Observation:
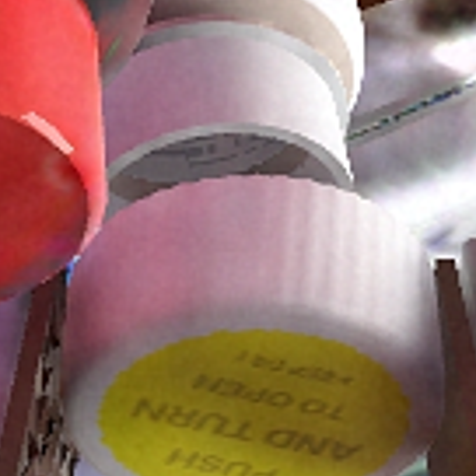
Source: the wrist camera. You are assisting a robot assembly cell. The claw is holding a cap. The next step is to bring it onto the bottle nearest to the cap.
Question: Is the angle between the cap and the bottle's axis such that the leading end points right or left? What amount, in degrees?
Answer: right, 7°
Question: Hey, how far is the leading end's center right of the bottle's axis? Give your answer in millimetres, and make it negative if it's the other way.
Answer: 2.4
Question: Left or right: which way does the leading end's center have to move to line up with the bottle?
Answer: left
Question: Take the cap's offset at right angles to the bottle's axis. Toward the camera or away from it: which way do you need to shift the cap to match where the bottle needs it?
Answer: Away
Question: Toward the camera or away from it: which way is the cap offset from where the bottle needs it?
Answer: Toward
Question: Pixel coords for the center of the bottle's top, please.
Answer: (215,222)
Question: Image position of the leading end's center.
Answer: (252,296)
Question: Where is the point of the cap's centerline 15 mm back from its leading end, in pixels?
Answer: (254,422)
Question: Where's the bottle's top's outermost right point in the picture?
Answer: (357,197)
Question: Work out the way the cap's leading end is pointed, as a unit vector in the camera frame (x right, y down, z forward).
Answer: [-0.01, -0.69, 0.72]
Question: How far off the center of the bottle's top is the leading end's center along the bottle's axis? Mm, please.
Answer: 12.3 mm
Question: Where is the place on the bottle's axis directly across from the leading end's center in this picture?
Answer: (230,313)
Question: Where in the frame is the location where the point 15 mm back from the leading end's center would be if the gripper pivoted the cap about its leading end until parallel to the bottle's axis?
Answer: (274,421)
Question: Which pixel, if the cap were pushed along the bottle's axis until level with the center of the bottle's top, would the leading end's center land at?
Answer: (236,205)
